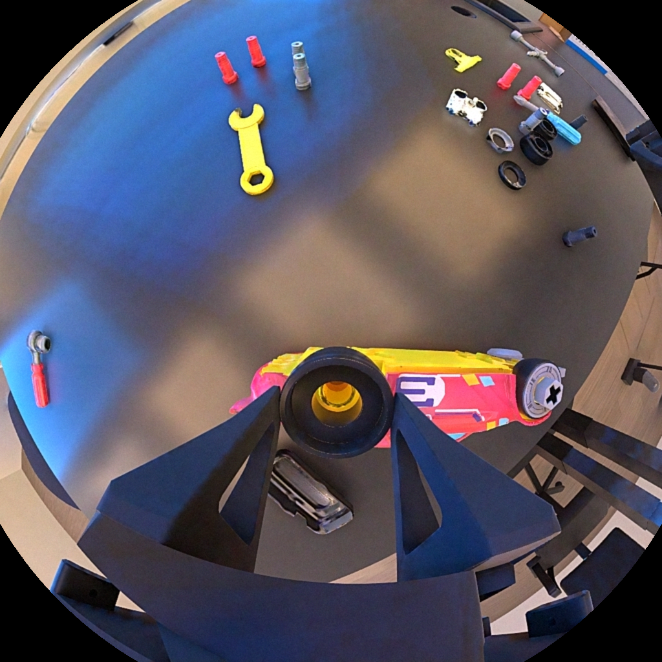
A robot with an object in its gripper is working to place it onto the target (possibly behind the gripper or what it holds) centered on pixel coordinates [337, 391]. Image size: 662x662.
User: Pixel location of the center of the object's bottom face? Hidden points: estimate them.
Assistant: (337, 391)
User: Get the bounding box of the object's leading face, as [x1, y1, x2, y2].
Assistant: [291, 345, 383, 431]
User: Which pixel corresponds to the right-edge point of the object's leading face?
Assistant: (383, 390)
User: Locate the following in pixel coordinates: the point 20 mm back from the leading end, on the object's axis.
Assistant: (336, 409)
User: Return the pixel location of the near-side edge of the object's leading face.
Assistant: (336, 345)
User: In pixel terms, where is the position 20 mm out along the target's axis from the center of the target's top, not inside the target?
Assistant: (337, 402)
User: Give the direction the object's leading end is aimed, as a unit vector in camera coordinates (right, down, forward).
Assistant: [0.05, -0.16, 0.99]
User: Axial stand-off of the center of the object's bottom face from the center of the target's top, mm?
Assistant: 17 mm
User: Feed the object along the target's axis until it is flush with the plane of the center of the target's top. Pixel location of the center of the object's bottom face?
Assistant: (337, 382)
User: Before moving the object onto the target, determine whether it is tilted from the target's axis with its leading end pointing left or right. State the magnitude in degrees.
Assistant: Right, 1.7°
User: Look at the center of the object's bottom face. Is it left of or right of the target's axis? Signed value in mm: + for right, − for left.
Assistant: 0
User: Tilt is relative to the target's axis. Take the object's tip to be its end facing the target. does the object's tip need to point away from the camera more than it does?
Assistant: yes
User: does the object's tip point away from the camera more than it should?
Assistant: no
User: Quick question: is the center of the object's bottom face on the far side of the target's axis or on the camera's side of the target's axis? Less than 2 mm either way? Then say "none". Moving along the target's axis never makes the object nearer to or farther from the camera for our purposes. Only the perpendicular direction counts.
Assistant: Camera's side
